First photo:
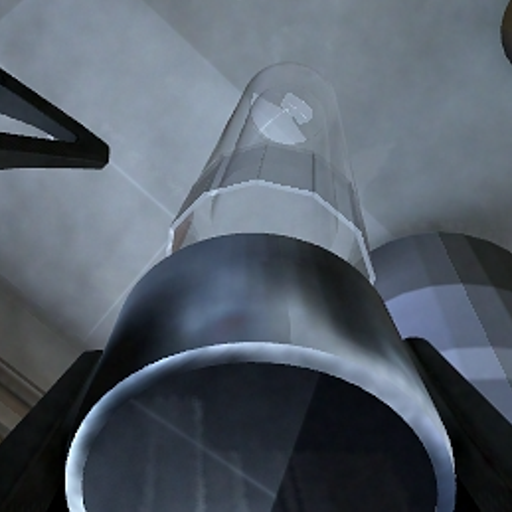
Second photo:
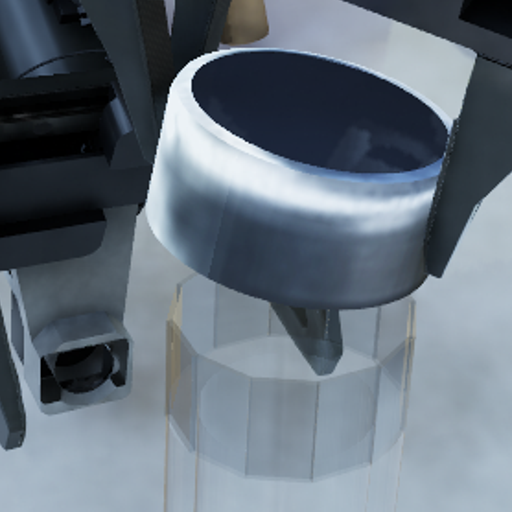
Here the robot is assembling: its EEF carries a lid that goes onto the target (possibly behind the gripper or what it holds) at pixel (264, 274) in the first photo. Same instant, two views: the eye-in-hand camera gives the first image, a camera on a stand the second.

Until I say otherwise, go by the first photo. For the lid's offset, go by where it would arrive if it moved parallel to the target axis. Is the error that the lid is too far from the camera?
Yes
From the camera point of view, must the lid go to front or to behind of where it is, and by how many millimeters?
To front, 4.3 mm
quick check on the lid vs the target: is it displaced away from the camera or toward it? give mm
away from the camera, 4.3 mm
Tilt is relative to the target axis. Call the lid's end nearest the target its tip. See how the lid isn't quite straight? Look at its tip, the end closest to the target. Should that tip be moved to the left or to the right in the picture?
Right
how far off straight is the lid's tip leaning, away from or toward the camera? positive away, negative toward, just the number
+6°
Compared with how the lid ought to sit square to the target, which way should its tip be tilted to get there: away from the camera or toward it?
Toward it
